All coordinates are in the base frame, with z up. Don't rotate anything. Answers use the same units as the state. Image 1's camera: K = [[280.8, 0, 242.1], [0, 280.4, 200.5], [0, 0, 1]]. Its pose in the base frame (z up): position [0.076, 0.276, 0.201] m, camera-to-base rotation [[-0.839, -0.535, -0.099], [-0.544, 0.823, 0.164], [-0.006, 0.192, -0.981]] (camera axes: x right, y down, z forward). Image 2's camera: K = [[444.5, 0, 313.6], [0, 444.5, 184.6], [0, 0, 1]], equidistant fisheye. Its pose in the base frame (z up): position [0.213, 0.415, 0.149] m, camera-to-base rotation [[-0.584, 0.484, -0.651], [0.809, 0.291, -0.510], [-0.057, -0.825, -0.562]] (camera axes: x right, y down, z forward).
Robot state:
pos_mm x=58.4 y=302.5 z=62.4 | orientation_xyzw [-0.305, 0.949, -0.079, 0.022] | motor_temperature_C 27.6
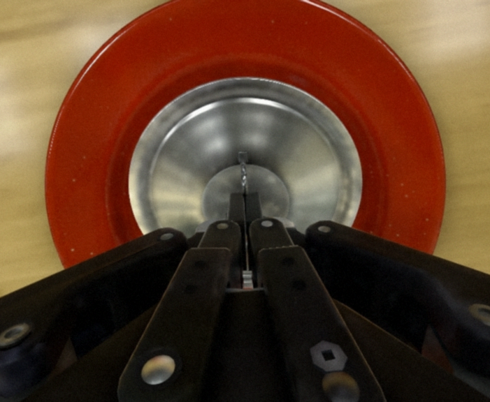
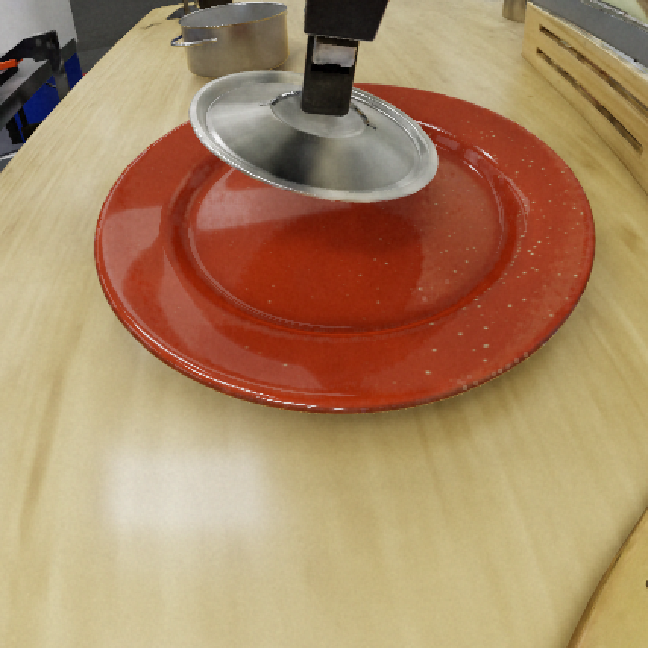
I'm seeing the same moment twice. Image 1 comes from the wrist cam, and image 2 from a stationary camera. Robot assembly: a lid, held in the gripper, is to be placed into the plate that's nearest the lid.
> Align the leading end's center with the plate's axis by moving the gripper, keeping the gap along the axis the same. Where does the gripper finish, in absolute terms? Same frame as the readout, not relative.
x=51.2 y=313.4 z=62.4
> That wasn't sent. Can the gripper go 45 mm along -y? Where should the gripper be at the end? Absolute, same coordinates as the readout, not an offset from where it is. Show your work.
Now at x=58.4 y=302.5 z=62.4
Move by x=0.0 y=-45.0 z=0.0
x: 58.4 + 0.0 = 58.4
y: 302.5 - 45.0 = 257.5
z: 62.4 + 0.0 = 62.4
Answer: x=58.4 y=257.5 z=62.4
